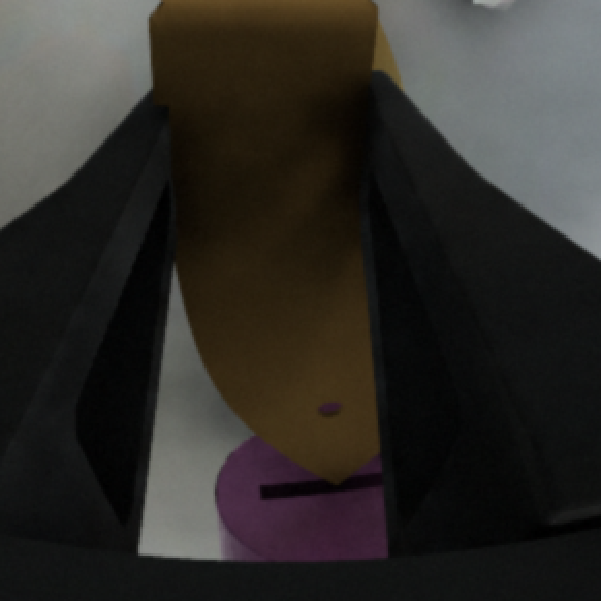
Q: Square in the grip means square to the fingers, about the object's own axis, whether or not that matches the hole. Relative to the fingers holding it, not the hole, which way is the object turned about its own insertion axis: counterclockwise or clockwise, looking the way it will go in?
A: Counterclockwise

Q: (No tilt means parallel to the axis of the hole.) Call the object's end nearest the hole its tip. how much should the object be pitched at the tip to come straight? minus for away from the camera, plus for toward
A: +11.1°

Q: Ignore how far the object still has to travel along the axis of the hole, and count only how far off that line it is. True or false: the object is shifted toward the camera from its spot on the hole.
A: True

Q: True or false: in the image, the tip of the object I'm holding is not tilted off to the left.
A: False

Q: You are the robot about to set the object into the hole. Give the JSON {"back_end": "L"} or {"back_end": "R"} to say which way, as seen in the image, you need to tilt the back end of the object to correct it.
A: {"back_end": "L"}

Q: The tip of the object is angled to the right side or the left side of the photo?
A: It is angled to the left side.
